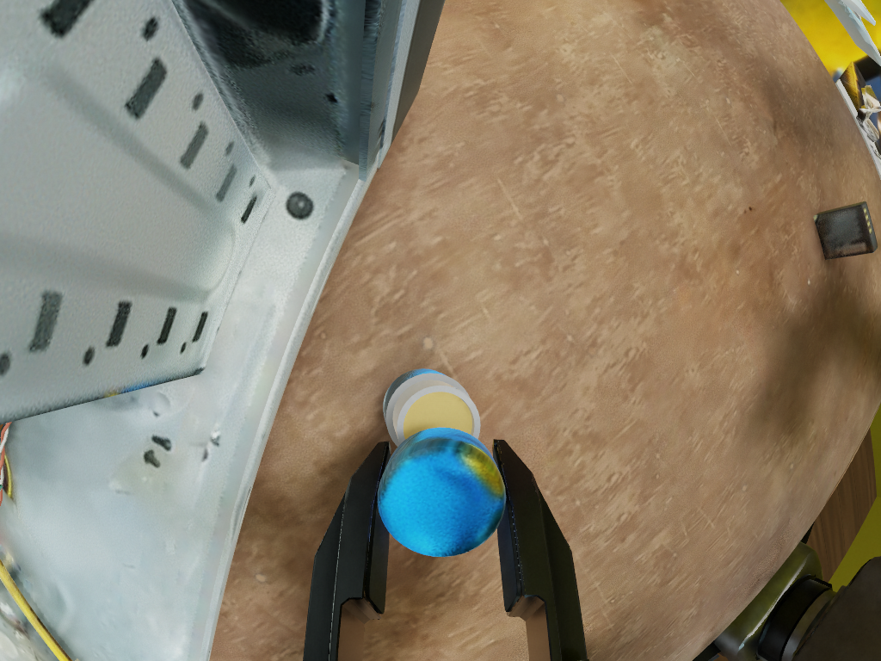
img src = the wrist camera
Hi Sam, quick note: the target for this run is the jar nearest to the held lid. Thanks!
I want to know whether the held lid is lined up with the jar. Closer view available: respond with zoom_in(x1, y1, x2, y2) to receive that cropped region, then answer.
zoom_in(290, 310, 590, 610)
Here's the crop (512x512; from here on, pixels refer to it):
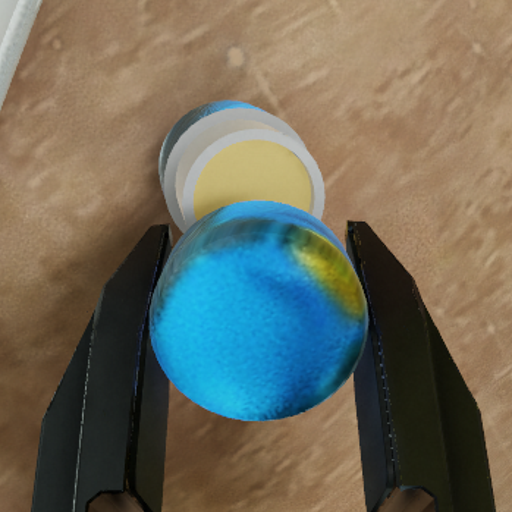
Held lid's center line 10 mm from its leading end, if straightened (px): (270, 312)
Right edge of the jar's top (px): (325, 197)
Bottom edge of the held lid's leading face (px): (258, 378)
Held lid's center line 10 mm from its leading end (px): (258, 311)
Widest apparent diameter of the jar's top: 146 px
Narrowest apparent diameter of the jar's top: 138 px
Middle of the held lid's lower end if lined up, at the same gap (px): (268, 215)
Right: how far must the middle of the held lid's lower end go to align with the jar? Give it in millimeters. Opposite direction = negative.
1.6
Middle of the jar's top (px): (254, 200)
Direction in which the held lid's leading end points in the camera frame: [0.00, 0.03, 1.00]
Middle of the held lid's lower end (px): (258, 292)
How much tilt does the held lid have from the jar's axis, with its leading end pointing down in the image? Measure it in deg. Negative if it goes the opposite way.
1
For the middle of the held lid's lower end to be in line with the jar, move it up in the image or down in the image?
Up
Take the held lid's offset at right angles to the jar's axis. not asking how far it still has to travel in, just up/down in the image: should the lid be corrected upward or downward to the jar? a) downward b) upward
b
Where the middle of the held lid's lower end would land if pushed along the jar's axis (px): (246, 271)
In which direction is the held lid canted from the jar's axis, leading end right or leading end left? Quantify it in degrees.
11 deg right
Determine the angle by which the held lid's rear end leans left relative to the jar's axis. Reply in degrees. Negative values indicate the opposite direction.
11
